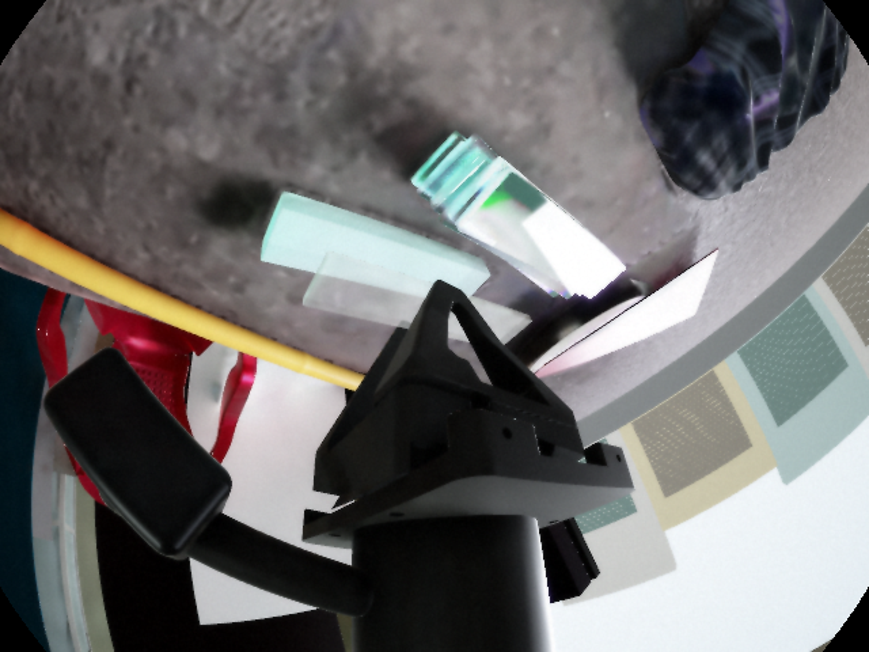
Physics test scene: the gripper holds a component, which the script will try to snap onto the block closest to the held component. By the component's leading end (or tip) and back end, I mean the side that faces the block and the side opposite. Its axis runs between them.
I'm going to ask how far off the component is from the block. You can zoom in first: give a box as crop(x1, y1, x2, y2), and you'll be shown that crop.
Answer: crop(180, 50, 660, 530)
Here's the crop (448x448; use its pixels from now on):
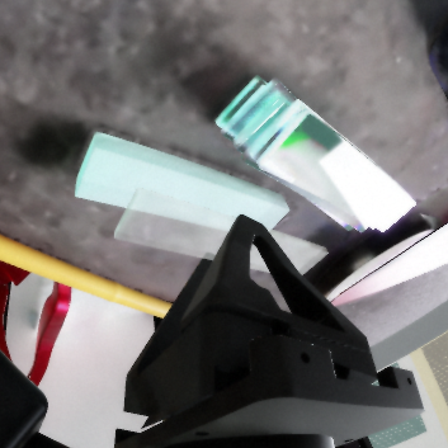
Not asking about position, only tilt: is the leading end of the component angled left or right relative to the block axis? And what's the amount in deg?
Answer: 2° right
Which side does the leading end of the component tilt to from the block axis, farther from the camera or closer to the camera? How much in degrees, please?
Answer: 2° farther
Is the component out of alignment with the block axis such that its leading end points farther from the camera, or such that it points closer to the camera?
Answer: farther
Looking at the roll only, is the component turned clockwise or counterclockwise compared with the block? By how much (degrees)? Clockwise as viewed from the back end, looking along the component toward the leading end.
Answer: 0°
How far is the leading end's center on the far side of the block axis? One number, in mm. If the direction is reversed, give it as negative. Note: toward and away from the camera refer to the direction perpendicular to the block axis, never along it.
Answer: 10.4
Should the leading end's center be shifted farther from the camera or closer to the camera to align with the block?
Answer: closer
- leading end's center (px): (235, 239)
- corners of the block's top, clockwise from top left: (93, 146), (291, 209), (261, 240), (73, 197)
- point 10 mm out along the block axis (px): (198, 215)
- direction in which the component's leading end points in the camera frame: [-0.24, -0.79, 0.57]
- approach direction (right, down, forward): [-0.29, -0.79, 0.54]
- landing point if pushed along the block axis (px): (223, 206)
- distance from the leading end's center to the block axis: 17.4 mm
